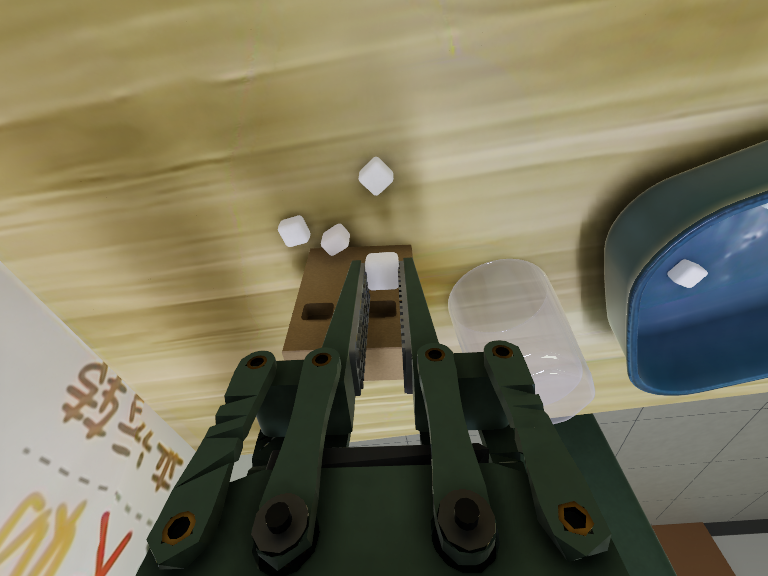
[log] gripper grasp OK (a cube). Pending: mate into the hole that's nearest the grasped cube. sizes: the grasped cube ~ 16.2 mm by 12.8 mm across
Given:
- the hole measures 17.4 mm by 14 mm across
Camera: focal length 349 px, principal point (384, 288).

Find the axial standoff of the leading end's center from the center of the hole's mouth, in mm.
22.5
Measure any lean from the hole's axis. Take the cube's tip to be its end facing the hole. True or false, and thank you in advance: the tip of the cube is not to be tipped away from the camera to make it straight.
False
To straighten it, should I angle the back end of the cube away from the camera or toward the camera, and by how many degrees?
Toward the camera, 9 degrees
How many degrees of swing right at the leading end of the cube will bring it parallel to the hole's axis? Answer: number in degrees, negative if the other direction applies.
-1
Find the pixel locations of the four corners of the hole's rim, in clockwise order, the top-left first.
(365, 301), (395, 300), (396, 317), (365, 318)
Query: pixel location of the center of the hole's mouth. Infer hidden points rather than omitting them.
(380, 308)
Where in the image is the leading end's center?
(383, 285)
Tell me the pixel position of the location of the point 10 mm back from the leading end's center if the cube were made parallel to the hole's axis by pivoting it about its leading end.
(382, 269)
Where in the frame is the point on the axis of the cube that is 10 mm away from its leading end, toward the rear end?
(382, 267)
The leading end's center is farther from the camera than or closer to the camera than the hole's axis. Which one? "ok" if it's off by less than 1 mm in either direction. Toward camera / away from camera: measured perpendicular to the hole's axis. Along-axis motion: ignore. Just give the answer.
Closer
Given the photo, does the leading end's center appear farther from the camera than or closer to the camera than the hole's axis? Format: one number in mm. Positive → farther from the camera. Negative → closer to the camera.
-6.8
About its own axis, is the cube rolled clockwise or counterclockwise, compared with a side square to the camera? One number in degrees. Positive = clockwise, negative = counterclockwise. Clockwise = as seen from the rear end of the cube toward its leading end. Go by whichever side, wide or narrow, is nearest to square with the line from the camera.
3
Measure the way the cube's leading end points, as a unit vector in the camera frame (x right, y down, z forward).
[0.07, 0.86, 0.50]
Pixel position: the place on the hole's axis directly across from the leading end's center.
(379, 277)
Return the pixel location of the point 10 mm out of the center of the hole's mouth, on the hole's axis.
(380, 295)
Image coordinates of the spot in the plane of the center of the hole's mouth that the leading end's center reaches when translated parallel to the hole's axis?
(385, 317)
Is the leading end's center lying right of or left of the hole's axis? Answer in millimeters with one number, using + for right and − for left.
2.2
